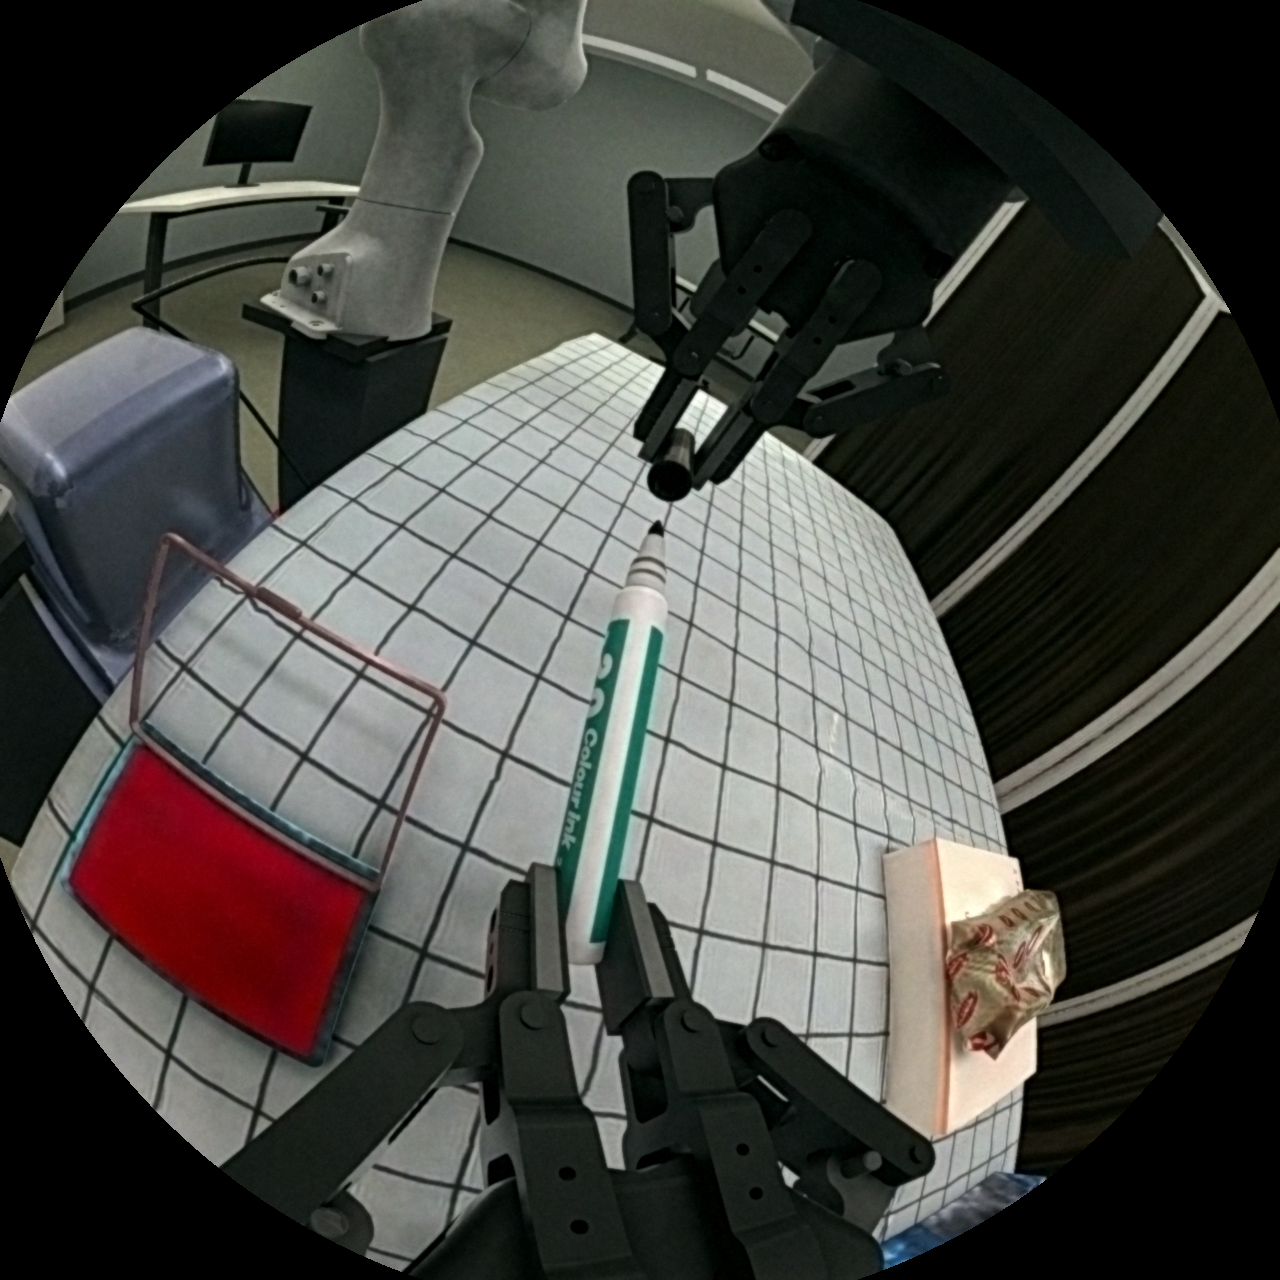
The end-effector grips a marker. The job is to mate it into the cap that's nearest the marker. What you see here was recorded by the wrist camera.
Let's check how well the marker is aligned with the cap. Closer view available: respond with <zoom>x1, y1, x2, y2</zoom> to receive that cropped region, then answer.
<zoom>590, 420, 780, 610</zoom>
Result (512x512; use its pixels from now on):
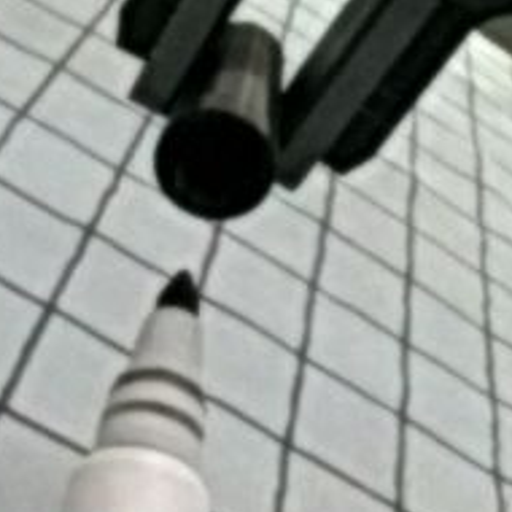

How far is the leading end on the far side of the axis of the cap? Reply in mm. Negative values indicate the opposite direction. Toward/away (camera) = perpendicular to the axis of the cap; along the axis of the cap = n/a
+7.4

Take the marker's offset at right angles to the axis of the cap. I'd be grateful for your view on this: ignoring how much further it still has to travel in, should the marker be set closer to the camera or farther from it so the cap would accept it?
closer

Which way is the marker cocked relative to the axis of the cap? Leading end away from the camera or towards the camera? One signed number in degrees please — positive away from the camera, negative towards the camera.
-22.0
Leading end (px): (185, 272)
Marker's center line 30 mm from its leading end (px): (140, 484)
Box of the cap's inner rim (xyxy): [164, 123, 263, 211]
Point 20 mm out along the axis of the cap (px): (196, 237)
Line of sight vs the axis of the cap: 24.9°
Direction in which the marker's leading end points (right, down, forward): [0.18, -0.90, 0.40]
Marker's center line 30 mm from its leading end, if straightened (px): (148, 413)
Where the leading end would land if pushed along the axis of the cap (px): (199, 215)
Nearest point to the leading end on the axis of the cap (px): (200, 221)
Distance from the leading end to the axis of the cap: 7.4 mm
